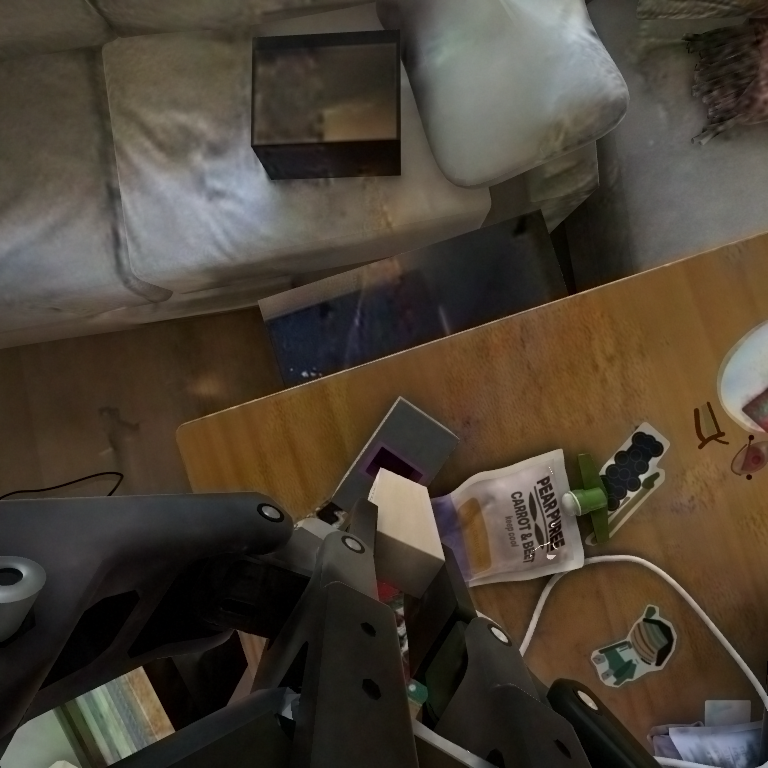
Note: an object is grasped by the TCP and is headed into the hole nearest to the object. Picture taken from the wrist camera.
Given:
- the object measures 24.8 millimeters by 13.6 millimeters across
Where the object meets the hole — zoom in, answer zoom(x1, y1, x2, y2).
zoom(320, 420, 510, 610)
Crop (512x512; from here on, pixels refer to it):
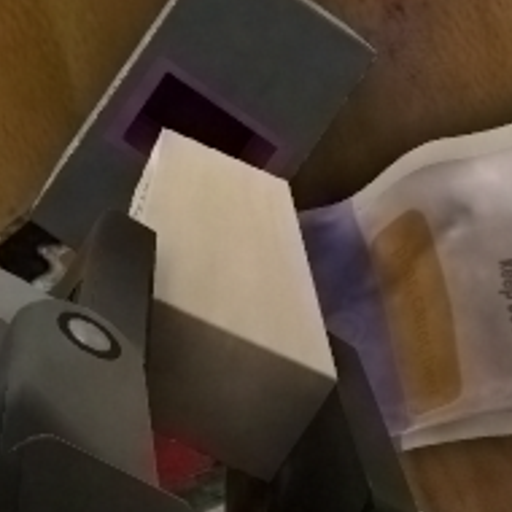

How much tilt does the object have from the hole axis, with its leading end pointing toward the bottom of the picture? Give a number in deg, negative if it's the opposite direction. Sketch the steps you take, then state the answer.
Leading end at (211, 188)
50 mm back along its center line: (209, 298)
If it were straight, that would be at (212, 296)
The difference has a component of 2.3 px toward the bottom of the picture
At about 7.58 px/mm, that's 2.3 / 7.58 = 0.3 mm
Its rear end leans asin(0.3 / 50) = 0° that way
Final answer: 0

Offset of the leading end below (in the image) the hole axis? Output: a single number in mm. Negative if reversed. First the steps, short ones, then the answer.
Leading end at (211, 188), hole at (199, 143)
Gap along the axis ≈ 35.0 mm
Pushed straight in, it lands at (210, 142)
Its miss has a component of 1.0 px toward the top of the picture
Scale that way ≈ 4.62 px/mm
Offset = 1.0 / 4.62 = 0.2 mm
Final answer: -0.2

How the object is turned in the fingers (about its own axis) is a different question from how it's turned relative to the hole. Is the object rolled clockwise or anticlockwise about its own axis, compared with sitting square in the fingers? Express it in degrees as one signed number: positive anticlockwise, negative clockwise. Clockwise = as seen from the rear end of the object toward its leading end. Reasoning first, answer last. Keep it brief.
Across its leading end, its midline runs from (148, 160) to (273, 216)
Square in the fingers, that would run from (152, 152) to (269, 224)
So it's rolled about 8° anticlockwise
Final answer: +8

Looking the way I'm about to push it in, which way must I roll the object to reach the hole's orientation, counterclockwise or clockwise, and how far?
Clockwise, 11°.

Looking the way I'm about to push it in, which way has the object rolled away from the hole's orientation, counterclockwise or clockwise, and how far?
Counterclockwise, 11°.

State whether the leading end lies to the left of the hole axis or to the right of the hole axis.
right

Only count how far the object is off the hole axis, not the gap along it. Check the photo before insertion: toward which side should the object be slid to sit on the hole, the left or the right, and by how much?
The left, 2.4 mm

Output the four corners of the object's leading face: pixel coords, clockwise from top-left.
(163, 126), (288, 181), (258, 250), (133, 194)

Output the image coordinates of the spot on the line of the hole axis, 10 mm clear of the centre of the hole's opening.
(198, 154)

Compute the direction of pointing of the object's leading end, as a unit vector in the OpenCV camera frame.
[0.04, -0.01, 1.00]

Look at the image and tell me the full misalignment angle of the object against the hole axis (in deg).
1 degree
